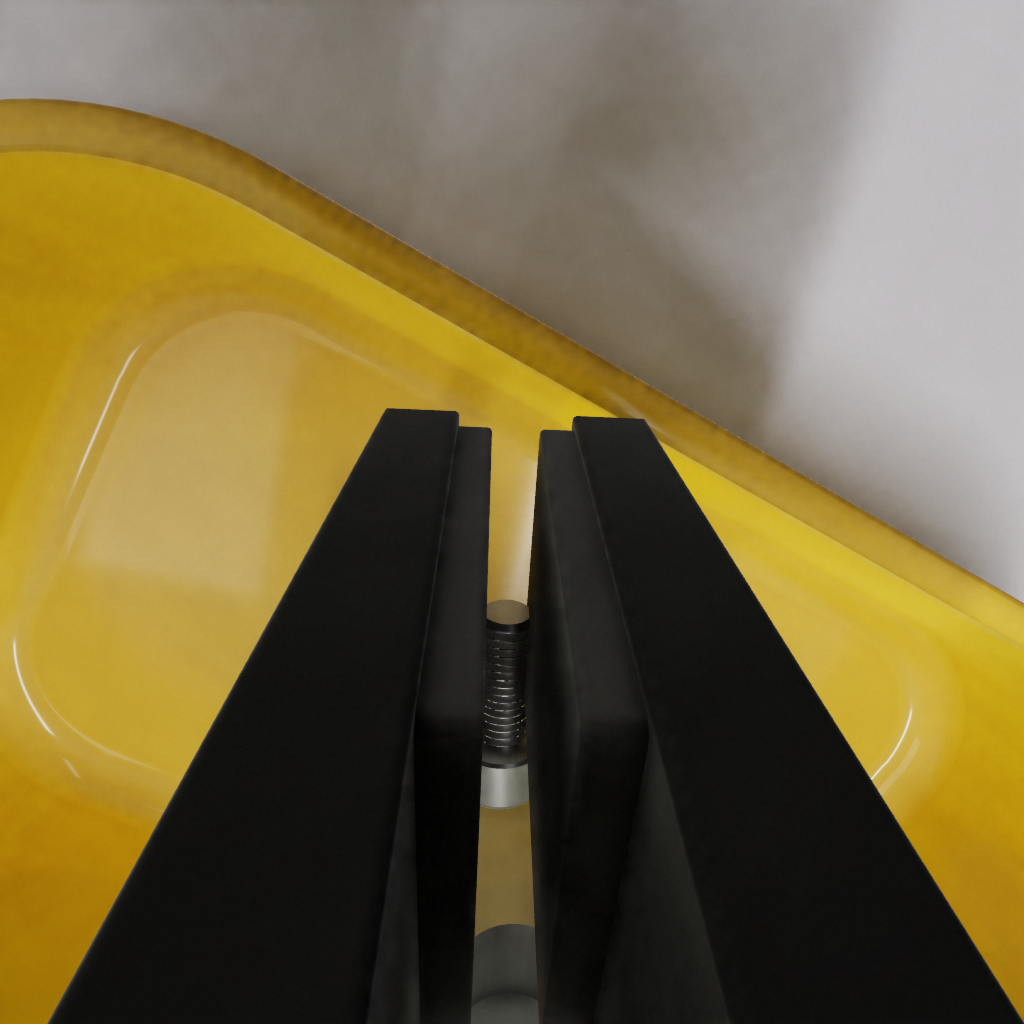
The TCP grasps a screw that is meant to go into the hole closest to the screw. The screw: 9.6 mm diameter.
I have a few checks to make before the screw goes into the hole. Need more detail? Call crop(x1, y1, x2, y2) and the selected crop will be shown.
crop(240, 424, 840, 1024)
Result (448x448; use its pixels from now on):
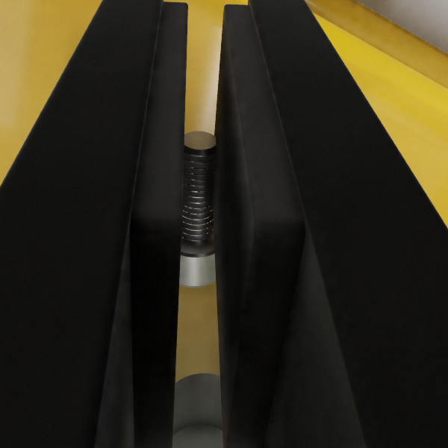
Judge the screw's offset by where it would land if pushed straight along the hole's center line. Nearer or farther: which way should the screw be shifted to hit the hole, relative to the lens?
Farther
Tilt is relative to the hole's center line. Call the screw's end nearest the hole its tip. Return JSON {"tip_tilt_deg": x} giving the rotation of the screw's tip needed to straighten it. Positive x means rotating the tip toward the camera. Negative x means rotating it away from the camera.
{"tip_tilt_deg": 5}
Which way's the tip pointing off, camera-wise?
Away from the camera.
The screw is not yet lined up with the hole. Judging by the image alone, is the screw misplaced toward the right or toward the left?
Toward the left
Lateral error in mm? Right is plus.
-3.6 mm
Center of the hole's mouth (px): (206, 414)
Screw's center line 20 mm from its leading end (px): (199, 145)
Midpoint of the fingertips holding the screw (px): (200, 96)
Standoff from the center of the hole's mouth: 29.9 mm
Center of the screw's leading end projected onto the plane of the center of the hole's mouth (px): (184, 417)
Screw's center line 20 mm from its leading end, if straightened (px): (199, 139)
